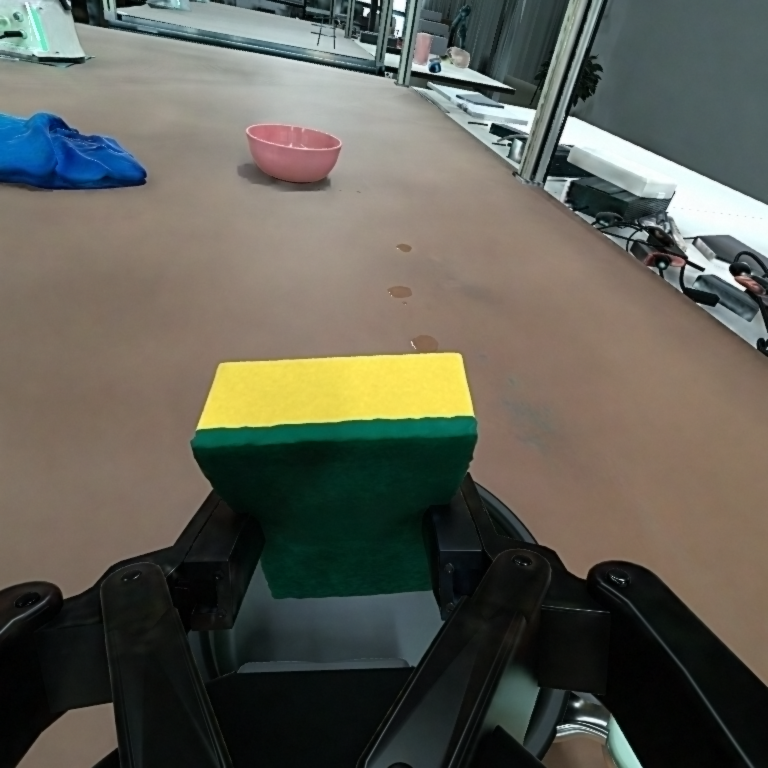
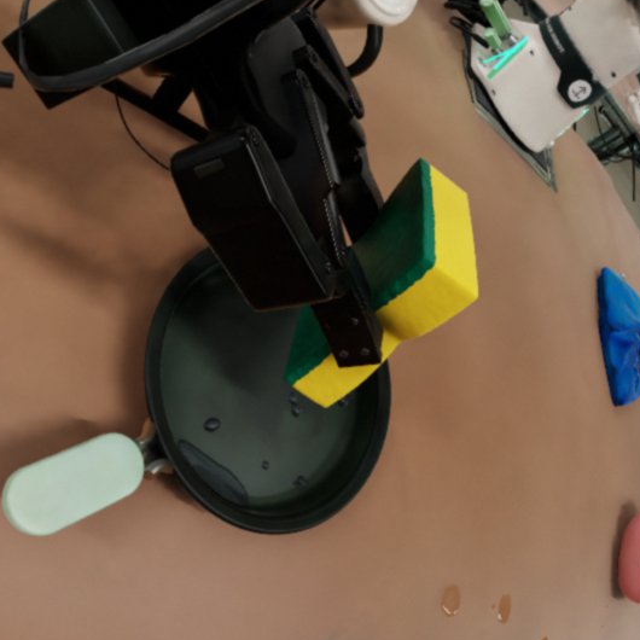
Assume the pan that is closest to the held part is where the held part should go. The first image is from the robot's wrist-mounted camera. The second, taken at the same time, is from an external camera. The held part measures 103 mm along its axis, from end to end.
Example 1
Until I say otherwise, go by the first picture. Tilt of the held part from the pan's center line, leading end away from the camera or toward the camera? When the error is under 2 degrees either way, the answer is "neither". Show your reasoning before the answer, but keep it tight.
Leading end at (349, 562)
50 mm back along its center line: (339, 498)
If it were straight, that would be at (368, 480)
The difference has a component of 23.0 px toward the camera
At about 2.31 px/mm, that's 23.0 / 2.31 = 10.0 mm
Its back end leans asin(10.0 / 50) = 12° that way, so its leading end points away from the camera
Final answer: Away
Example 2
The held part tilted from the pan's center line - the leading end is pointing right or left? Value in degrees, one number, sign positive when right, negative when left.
8
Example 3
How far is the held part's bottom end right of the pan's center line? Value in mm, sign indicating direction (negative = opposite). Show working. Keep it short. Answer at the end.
Leading end at (349, 562), pan at (387, 582)
Gap along the axis ≈ 18.7 mm
Pushed straight in, it lands at (344, 586)
Its miss has a component of 40.4 px left
Scale that way ≈ 2.32 px/mm
Offset = 40.4 / 2.32 = 17.4 mm
Final answer: -17.4
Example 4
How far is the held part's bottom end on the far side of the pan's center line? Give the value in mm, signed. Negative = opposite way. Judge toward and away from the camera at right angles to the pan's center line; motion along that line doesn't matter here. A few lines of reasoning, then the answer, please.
The first picture: leading end at (349, 562), pan at (387, 582)
The second picture: leading end at (317, 338), pan at (288, 378)
Let g be the gap along the axis, d the offset away from the first picture's camera, and s the offset to the right in the first picture
s ≈ -17.4 mm
In the first picture it looks 2.1 mm out along the axis: 0.53 g + 0.84 d + 0.06 s = 2.1
In the second picture it looks -15.7 mm across the axis (down is positive): 0.87 d + 0.5 s = -15.7
Solving: g = 18.7 mm, d = -8.0 mm
Final answer: -8.0
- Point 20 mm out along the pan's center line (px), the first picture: (395, 555)
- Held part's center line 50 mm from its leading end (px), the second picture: (376, 286)
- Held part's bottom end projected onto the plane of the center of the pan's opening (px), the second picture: (295, 346)
